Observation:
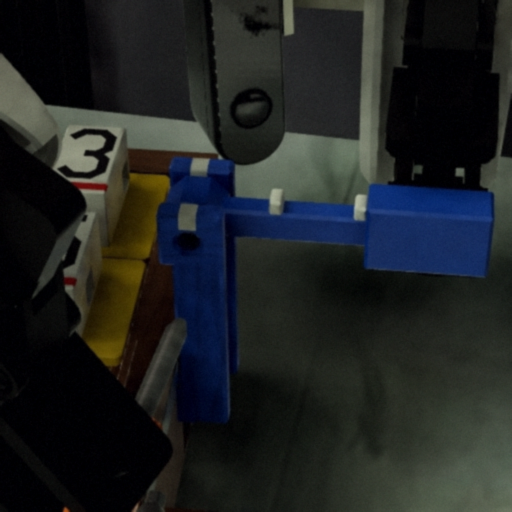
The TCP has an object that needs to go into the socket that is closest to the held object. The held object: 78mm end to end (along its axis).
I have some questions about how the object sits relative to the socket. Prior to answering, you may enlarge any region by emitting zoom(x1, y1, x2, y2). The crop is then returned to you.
zoom(80, 230, 310, 460)
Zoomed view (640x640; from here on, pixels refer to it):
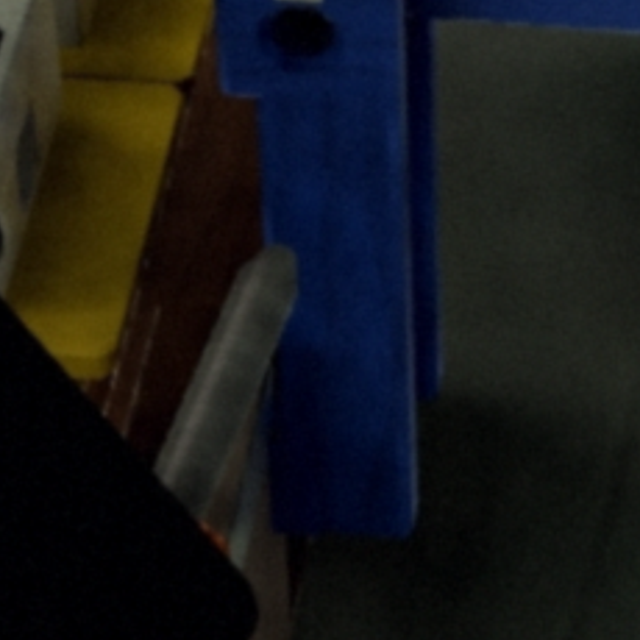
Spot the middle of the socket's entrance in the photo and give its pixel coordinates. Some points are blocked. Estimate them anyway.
(300, 38)
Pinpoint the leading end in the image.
(281, 252)
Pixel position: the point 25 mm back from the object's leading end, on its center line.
(195, 453)
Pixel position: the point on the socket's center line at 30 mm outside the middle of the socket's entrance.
(252, 228)
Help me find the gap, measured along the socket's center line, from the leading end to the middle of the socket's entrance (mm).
34.7 mm
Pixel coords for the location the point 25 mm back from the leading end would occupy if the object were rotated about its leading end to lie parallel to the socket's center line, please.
(237, 430)
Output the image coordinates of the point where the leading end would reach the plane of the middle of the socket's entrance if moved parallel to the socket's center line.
(335, 30)
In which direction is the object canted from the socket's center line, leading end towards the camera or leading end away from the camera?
Towards
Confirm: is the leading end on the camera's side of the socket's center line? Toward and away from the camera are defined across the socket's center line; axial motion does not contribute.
Yes
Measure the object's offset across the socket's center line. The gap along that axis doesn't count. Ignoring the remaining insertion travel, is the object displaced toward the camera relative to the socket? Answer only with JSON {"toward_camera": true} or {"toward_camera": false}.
{"toward_camera": true}
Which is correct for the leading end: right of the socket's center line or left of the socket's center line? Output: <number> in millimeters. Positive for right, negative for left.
3.3
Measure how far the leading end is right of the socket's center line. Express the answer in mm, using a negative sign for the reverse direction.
3.3
